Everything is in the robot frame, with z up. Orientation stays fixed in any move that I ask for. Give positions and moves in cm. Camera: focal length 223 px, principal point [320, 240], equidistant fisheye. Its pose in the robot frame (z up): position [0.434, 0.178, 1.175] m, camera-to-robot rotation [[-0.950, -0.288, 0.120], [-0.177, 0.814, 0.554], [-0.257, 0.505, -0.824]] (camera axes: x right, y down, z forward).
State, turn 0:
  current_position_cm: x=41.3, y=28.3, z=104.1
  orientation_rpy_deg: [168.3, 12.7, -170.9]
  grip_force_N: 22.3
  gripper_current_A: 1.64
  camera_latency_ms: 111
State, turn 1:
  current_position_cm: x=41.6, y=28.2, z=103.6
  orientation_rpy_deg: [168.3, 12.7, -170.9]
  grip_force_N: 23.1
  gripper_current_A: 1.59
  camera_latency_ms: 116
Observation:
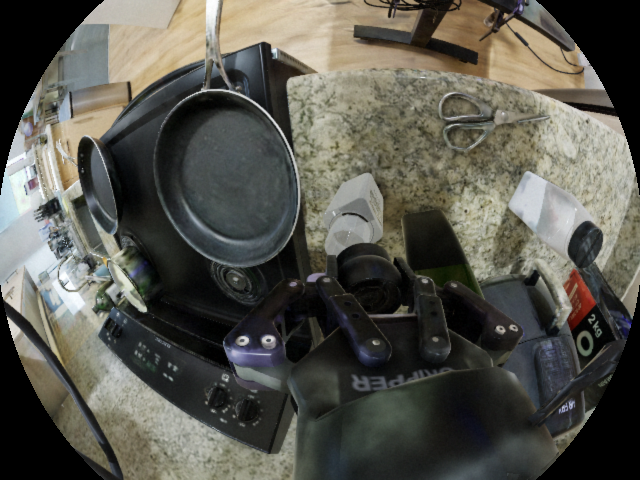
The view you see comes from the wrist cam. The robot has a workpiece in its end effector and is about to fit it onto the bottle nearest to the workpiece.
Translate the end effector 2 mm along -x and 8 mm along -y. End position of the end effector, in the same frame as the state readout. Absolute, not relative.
x=41.4, y=27.4, z=103.6
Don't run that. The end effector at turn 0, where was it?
x=41.3, y=28.3, z=104.1
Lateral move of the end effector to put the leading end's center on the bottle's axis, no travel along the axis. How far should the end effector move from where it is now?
x=1.7, y=0.7, z=0.0
